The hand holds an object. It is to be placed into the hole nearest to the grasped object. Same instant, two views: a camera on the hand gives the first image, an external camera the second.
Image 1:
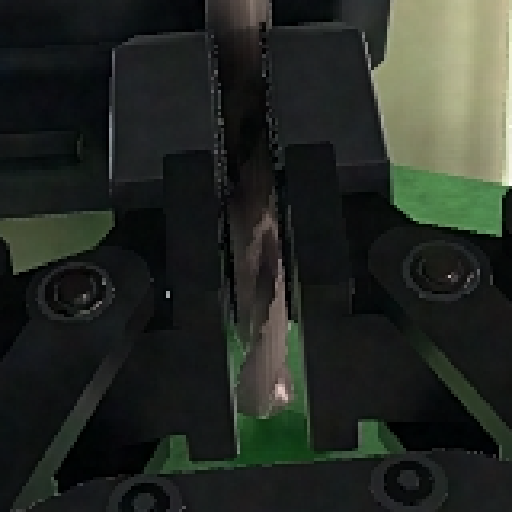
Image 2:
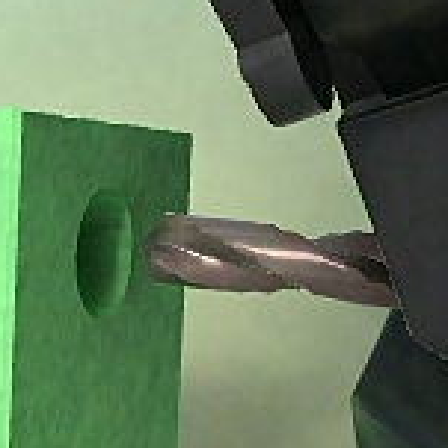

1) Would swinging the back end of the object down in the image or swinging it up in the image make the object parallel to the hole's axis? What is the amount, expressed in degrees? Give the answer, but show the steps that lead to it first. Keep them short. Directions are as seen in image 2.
Leading end at (138, 248)
10 mm back along its center line: (271, 259)
If it were straight, that would be at (267, 254)
The difference has a component of 5.3 px down in the image
At about 13.45 px/mm, that's 5.3 / 13.45 = 0.4 mm
Its back end leans asin(0.4 / 10) = 2° that way, so its leading end points up in the image
Answer: Up, 2°
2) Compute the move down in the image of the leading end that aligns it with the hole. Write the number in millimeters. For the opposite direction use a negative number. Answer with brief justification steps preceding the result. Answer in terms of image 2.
Leading end at (138, 248), hole at (104, 253)
Gap along the axis ≈ 2.5 mm
Pushed straight in, it lands at (108, 247)
Its miss has a component of 6.0 px up in the image
Scale that way ≈ 12.66 px/mm
Offset = 6.0 / 12.66 = 0.5 mm
Answer: 0.5
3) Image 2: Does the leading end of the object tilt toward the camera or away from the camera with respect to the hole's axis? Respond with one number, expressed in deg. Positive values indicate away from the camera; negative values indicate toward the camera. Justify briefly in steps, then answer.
If it were straight, the object would be seen about 67° from end-on
It's seen about 75° from end-on
Its back end leans 75 - 67 = 8° away from the camera, so its leading end points toward the camera
Answer: -8
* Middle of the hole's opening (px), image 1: (273, 442)
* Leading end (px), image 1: (266, 418)
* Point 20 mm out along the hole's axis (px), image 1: (283, 240)
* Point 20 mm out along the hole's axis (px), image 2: (371, 265)
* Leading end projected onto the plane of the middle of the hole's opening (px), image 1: (265, 443)
